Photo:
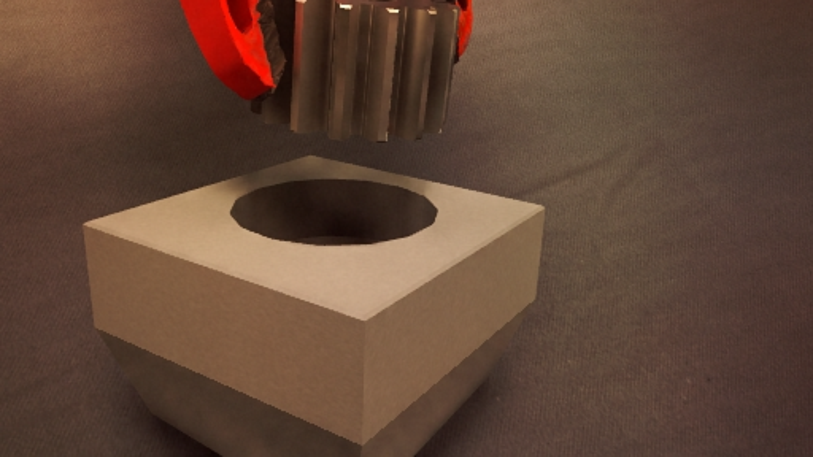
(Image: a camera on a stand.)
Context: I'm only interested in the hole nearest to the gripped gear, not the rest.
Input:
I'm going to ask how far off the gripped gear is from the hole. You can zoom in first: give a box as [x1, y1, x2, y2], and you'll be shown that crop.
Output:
[110, 0, 560, 450]
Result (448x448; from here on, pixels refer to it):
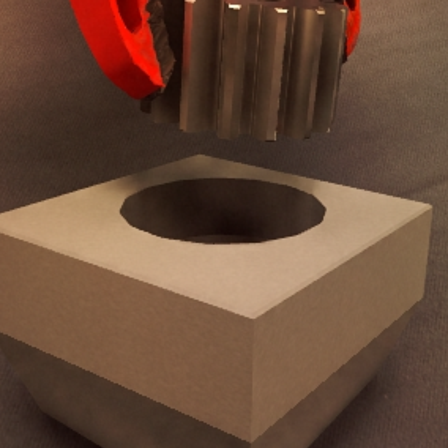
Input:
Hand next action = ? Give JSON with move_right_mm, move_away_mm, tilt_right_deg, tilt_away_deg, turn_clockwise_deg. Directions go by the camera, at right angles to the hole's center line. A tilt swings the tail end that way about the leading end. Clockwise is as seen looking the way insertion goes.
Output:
{"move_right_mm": -2.9, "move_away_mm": -6.1, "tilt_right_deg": -3, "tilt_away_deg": 2, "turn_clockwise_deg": 0}
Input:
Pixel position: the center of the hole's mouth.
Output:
(224, 206)
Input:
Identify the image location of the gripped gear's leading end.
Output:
(238, 114)
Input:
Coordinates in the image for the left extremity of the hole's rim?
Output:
(120, 205)
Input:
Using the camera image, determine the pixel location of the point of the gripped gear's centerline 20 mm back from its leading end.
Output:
(245, 21)
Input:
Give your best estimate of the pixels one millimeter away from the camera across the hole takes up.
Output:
1.5
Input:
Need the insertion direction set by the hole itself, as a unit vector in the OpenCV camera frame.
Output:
[-0.04, 0.94, 0.34]
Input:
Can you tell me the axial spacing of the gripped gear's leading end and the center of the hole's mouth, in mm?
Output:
19 mm
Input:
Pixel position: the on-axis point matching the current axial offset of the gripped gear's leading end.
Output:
(224, 120)
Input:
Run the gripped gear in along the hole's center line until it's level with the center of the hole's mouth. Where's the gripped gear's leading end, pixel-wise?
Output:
(237, 198)
